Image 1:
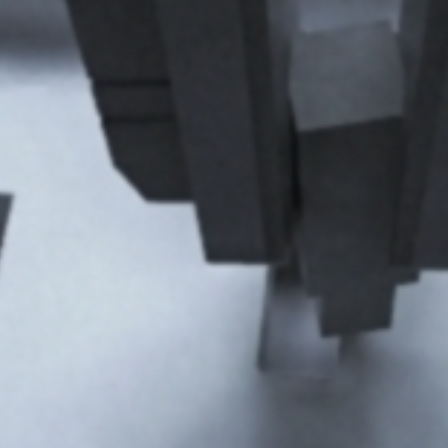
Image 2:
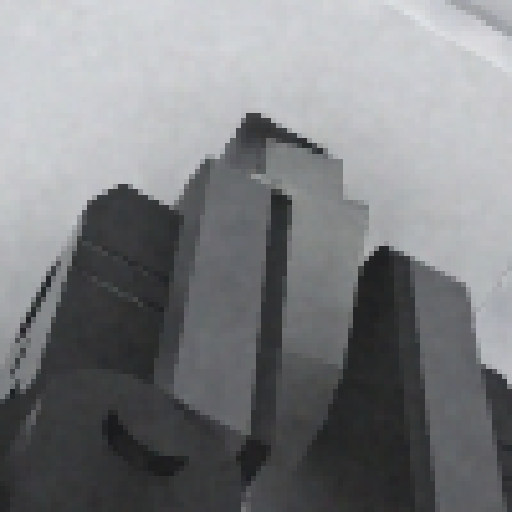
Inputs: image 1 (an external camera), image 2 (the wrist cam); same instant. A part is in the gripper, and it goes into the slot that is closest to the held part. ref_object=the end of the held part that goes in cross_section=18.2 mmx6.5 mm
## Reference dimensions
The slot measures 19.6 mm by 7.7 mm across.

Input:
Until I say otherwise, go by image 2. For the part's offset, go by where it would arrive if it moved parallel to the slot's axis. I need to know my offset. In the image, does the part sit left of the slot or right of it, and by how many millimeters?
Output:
Right of it, 3.7 mm

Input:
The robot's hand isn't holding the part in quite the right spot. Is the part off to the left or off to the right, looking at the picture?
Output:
It's off to the right.

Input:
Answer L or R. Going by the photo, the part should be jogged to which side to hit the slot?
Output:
L

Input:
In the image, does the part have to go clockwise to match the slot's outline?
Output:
Yes.

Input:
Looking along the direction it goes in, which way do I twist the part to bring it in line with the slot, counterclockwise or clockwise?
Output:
Twist it 14° clockwise.

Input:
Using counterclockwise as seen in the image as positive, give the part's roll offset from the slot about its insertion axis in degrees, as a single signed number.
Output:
14
